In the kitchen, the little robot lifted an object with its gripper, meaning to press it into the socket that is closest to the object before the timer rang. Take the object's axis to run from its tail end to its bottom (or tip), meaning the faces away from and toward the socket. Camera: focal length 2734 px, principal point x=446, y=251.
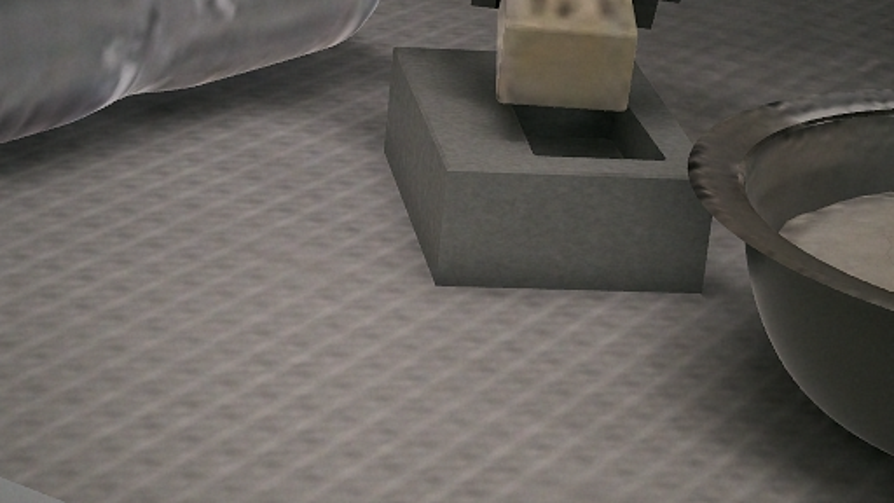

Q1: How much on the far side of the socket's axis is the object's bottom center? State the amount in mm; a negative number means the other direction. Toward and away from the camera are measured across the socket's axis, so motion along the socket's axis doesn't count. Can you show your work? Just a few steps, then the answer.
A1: Bottom at x=556, y=53, socket at x=579, y=121
Gap along the axis ≈ 12.5 mm
Pushed straight in, it lands at x=550, y=112
Its miss has a component of 6.4 px away from the camera
Scale that way ≈ 1.55 px/mm
Offset = 6.4 / 1.55 = 4.1 mm
Answer: 4.1

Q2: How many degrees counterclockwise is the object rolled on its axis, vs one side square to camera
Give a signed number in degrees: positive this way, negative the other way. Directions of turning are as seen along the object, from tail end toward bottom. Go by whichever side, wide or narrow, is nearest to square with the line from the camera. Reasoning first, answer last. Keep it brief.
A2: Across its bottom, its midline runs from x=493, y=48 to x=619, y=57
Square to the camera, that would run from x=493, y=45 to x=619, y=61
So it's rolled about 6° counterclockwise
Answer: 6

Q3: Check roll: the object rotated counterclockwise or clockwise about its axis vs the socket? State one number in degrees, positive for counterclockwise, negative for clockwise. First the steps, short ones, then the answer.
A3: Across its bottom, its midline runs from x=493, y=48 to x=619, y=57
Matched to the socket, that would run from x=494, y=52 to x=618, y=53
So it's rolled about 7° clockwise
Answer: -7

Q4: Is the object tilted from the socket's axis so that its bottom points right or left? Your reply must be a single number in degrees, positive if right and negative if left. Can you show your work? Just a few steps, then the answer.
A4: Bottom at x=556, y=53
10 mm back along its center line: x=562, y=10
If it were straight, that would be at x=562, y=5
The difference has a component of 0.8 px right
At about 5.01 px/mm, that's 0.8 / 5.01 = 0.2 mm
Its tail end leans asin(0.2 / 10) = 1° that way, so its bottom points left
Answer: -1

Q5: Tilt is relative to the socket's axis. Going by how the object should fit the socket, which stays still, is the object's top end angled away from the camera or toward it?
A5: The top end is angled 13 degrees toward the camera.

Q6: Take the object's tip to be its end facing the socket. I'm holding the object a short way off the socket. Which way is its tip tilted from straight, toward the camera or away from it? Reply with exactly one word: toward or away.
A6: away
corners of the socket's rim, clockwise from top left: x=497, y=85, x=621, y=90, x=667, y=160, x=534, y=155
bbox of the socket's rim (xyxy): [497, 85, 667, 160]
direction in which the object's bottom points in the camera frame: [-0.09, 0.82, 0.57]
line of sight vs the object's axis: 60°
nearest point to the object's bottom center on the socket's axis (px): x=586, y=62
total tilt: 13°
